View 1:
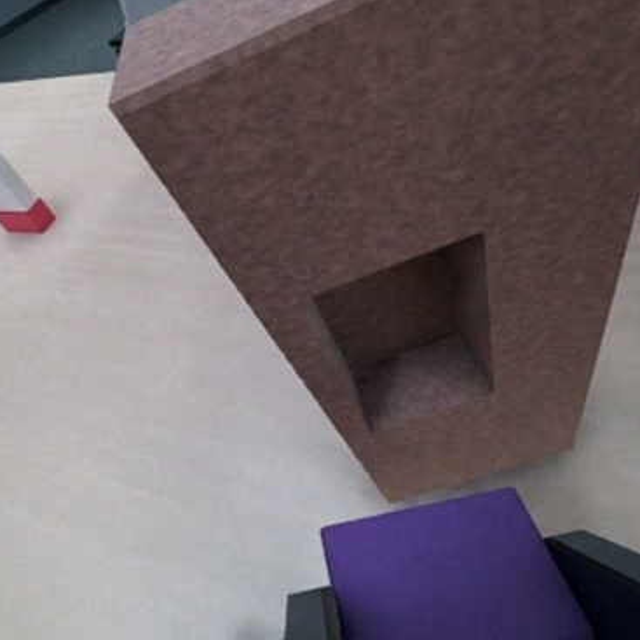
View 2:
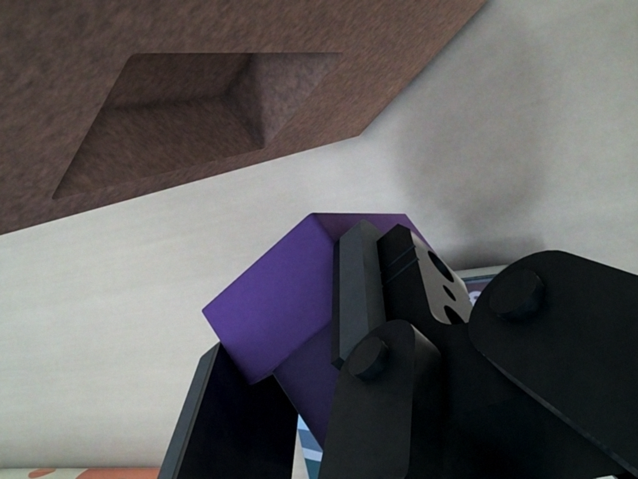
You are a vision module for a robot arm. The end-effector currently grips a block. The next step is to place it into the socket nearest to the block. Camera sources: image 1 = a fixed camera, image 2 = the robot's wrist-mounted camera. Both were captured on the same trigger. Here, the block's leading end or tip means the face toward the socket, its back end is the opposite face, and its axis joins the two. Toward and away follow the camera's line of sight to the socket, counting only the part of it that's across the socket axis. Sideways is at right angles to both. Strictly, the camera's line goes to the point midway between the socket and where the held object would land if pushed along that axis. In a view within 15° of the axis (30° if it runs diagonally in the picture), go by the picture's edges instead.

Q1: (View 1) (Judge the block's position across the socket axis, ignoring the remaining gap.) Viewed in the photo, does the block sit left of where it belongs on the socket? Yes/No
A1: Yes
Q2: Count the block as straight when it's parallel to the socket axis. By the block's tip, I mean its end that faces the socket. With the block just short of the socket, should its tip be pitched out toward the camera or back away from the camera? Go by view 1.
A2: Out toward the camera
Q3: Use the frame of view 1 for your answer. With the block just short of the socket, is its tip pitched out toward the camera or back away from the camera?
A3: Back away from the camera
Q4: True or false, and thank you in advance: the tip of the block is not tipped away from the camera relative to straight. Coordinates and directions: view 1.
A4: False
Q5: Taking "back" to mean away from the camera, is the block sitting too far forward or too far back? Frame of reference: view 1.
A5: too far back
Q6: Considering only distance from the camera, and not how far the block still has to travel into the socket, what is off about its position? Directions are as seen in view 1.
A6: It is too far from the camera
